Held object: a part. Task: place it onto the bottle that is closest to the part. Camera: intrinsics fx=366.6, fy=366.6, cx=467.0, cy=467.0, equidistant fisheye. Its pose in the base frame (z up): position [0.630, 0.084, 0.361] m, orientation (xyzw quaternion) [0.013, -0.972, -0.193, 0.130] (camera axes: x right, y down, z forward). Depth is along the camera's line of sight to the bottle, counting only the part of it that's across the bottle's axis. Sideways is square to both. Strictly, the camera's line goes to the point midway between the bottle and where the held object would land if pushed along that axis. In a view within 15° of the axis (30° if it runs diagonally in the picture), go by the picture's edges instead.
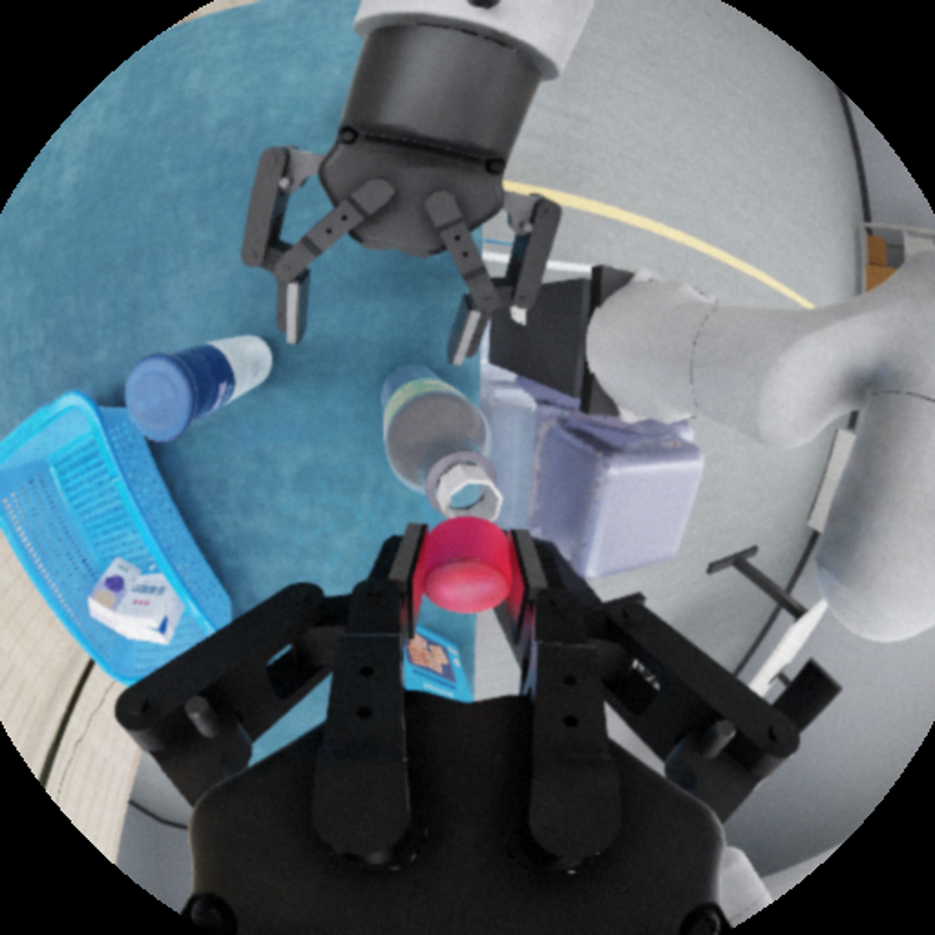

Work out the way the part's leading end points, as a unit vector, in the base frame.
[-0.24, -0.17, -0.95]
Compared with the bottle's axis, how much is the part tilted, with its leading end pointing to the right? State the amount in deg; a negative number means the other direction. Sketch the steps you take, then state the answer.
Leading end at [466, 548]
10 mm back along its center line: [466, 568]
If it were straight, that would be at [474, 564]
The difference has a component of 8.6 px to the left
At about 2.94 px/mm, that's 8.6 / 2.94 = 2.9 mm
Its back end leans asin(2.9 / 10) = 17° that way, so its leading end points to the right
So: 17
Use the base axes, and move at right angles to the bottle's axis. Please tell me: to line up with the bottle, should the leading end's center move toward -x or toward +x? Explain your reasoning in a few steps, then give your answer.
Move to the right ≈ 9.4 mm, along [-0.89, -0.45, 0.00]
Move further from the camera ≈ -3.5 mm, along [-0.45, 0.89, 0.00]
x: 9.4 × -0.89 + -3.5 × -0.45 = -6.8 mm
So: -x
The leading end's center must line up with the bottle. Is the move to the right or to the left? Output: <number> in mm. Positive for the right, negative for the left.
9.4
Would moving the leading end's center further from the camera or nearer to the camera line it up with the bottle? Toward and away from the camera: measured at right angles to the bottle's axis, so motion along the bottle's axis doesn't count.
nearer
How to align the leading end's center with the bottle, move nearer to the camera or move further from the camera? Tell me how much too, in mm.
nearer, 3.5 mm
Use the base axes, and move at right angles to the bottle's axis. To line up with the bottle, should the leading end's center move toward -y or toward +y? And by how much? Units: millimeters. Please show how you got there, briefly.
Move to the right ≈ 9.4 mm, along [-0.89, -0.45, 0.00]
Move further from the camera ≈ -3.5 mm, along [-0.45, 0.89, 0.00]
y: 9.4 × -0.45 + -3.5 × 0.89 = -7.3 mm
So: -y, 7.3 mm
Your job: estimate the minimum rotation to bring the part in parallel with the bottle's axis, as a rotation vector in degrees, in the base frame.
[10, -14, 0]
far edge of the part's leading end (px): [481, 573]
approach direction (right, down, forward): [-0.25, -0.38, 0.89]
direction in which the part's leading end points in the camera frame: [0.01, -0.53, 0.85]
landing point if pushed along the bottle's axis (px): [456, 523]
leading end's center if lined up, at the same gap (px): [486, 529]
